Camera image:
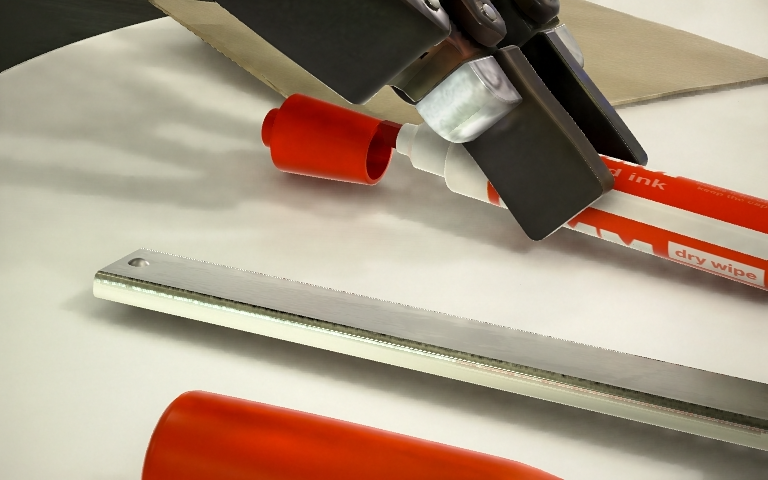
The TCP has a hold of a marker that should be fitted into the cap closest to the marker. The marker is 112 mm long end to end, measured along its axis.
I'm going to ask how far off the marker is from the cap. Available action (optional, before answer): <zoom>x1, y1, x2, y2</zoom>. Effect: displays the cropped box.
<zoom>350, 30, 510, 190</zoom>
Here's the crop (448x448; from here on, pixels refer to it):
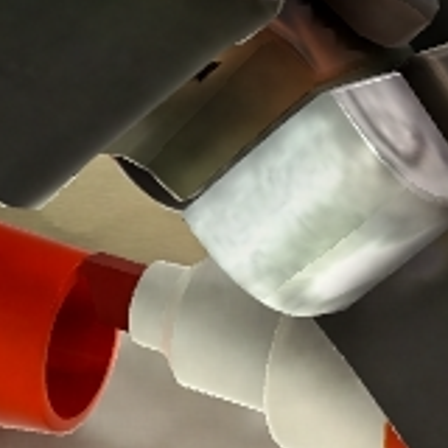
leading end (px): (87, 272)
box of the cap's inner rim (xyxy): [45, 272, 116, 417]
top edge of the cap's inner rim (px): (98, 272)
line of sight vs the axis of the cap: 65°
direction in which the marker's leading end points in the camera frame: [-0.88, -0.28, 0.40]
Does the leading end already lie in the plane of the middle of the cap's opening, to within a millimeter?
yes
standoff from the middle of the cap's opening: 0 mm
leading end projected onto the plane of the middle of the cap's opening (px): (83, 272)
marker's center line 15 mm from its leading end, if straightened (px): (255, 311)
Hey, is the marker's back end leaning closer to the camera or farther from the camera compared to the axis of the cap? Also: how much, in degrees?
farther, 1°
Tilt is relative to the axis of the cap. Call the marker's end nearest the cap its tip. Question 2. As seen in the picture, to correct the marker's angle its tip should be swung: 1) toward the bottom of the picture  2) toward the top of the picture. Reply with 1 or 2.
1
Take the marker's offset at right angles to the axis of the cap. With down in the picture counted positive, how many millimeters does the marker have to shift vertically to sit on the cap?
6 mm
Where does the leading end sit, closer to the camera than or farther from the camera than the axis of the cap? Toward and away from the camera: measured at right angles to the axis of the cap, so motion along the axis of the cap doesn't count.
closer
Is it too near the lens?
Yes
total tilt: 3°
